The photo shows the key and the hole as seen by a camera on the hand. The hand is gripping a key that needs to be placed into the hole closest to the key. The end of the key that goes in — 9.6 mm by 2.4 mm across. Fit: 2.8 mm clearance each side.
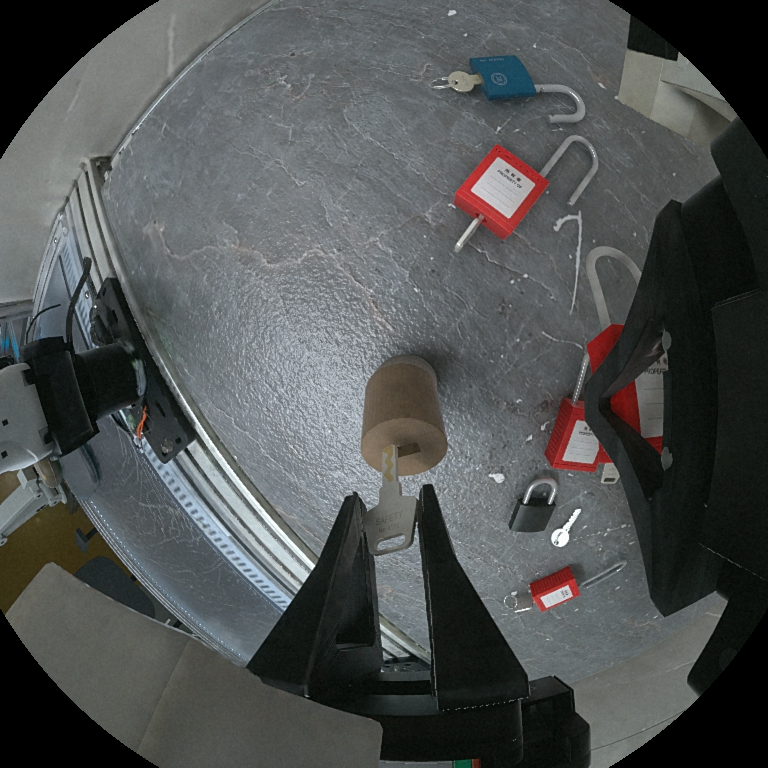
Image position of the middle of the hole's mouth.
(404, 450)
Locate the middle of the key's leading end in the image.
(389, 447)
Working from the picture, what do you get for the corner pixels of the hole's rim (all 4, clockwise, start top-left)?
(387, 449), (416, 441), (421, 451), (392, 459)
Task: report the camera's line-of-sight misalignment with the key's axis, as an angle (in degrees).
46
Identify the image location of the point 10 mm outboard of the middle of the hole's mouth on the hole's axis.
(405, 466)
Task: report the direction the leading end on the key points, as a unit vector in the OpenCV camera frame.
[0.01, -0.56, 0.83]
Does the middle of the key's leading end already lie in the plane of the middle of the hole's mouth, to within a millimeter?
no
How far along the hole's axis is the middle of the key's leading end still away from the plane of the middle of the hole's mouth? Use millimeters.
6 mm
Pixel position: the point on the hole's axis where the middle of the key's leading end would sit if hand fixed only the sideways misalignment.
(404, 459)
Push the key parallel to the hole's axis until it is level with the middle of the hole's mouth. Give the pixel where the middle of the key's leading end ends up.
(389, 438)
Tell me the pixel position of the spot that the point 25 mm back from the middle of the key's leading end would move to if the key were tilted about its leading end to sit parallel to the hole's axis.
(390, 492)
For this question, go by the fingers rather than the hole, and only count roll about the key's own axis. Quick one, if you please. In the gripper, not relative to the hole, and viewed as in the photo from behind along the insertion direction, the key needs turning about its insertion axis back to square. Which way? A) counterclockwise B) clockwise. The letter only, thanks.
B
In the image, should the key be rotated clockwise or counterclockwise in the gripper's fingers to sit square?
clockwise
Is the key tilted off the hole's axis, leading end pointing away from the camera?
yes
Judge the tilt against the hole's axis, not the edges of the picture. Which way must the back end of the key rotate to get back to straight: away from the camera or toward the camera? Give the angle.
Away from the camera, 3°
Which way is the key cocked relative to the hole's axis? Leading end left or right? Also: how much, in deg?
0°
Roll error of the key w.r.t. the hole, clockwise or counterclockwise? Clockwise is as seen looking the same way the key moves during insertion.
counterclockwise
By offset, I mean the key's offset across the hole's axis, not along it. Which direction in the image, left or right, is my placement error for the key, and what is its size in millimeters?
Left, 7 mm
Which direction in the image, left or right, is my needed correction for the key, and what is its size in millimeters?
Right, 7 mm
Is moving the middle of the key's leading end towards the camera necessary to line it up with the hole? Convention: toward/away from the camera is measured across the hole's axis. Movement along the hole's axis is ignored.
no
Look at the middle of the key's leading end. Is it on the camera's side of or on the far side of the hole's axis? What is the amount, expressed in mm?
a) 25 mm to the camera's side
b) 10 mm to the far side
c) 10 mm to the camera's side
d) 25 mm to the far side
c
